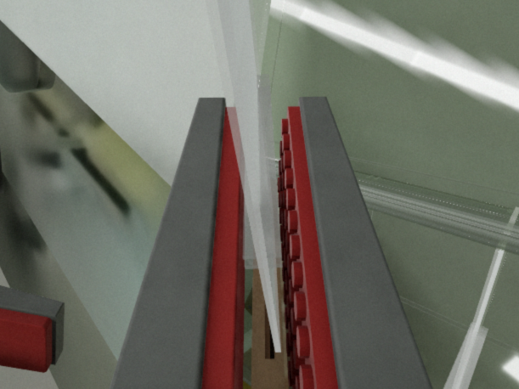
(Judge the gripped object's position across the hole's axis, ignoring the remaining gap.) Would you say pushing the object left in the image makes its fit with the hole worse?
No

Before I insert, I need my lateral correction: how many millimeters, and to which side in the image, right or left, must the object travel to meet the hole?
2 mm, left

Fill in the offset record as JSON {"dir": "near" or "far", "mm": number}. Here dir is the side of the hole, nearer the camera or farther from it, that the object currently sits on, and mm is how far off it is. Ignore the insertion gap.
{"dir": "near", "mm": 2}

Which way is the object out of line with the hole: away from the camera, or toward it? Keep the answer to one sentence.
It is out of line toward the camera.

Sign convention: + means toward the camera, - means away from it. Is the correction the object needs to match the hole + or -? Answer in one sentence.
The correction is -.
